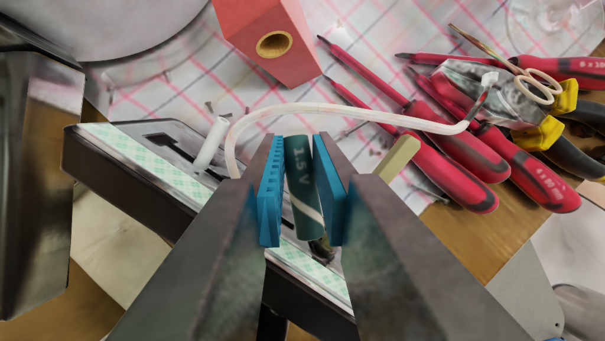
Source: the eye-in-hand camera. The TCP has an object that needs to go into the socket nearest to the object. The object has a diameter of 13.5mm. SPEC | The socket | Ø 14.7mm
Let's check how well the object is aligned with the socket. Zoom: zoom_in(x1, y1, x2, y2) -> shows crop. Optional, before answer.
zoom_in(110, 0, 390, 280)
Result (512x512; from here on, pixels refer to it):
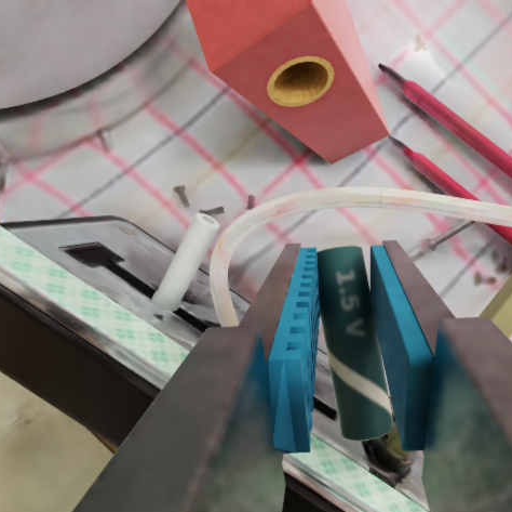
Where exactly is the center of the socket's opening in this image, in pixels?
[301, 83]
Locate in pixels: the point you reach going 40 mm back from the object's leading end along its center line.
[363, 406]
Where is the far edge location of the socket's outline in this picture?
[305, 100]
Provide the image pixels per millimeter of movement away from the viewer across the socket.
2.6
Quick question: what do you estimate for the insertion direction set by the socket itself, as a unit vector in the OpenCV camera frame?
[-0.31, -0.95, 0.00]
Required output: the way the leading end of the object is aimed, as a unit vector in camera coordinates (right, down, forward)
[-0.18, -0.98, 0.01]
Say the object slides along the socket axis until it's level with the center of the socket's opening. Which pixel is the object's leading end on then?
[281, 85]
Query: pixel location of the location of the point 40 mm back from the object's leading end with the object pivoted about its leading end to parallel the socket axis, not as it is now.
[384, 400]
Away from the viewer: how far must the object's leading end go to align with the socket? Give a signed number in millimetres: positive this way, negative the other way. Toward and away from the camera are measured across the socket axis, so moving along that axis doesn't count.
2
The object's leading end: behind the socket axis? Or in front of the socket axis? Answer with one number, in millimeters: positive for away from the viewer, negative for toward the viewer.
-2
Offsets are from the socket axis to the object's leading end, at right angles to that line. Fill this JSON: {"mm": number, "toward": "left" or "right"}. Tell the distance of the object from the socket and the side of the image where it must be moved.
{"mm": 5, "toward": "right"}
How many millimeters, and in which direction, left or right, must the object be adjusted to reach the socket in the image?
5 mm, right
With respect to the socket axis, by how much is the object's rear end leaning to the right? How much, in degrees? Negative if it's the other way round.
-8
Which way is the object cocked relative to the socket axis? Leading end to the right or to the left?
Right
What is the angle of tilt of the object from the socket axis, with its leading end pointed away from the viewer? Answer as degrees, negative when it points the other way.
1
